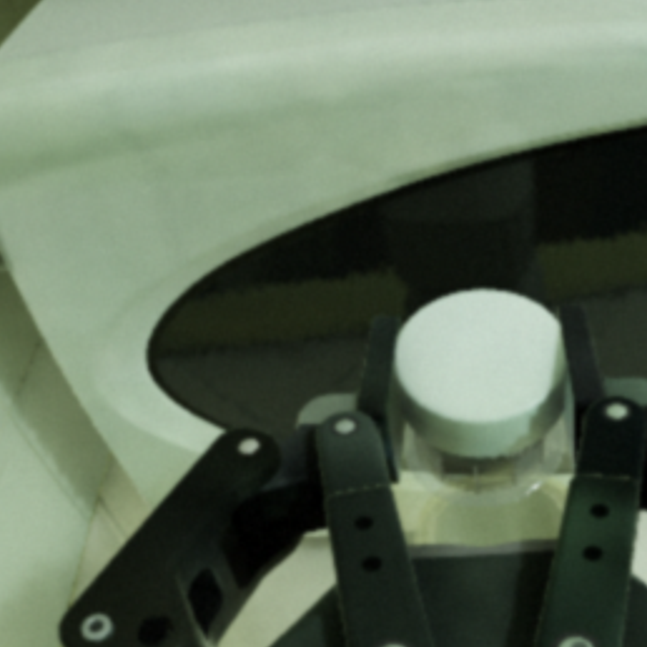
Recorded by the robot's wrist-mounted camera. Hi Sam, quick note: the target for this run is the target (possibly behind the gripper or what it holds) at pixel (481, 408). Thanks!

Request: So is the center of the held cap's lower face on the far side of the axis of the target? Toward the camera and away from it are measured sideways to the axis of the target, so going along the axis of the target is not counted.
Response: yes
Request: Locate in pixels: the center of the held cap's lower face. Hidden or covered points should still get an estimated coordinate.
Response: x=482, y=387
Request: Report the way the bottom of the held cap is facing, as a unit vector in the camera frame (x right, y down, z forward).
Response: [0.04, 0.79, 0.62]
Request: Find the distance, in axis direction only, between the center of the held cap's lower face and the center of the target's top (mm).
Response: 2.0 mm
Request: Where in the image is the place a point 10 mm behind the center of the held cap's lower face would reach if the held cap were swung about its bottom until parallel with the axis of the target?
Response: x=480, y=359
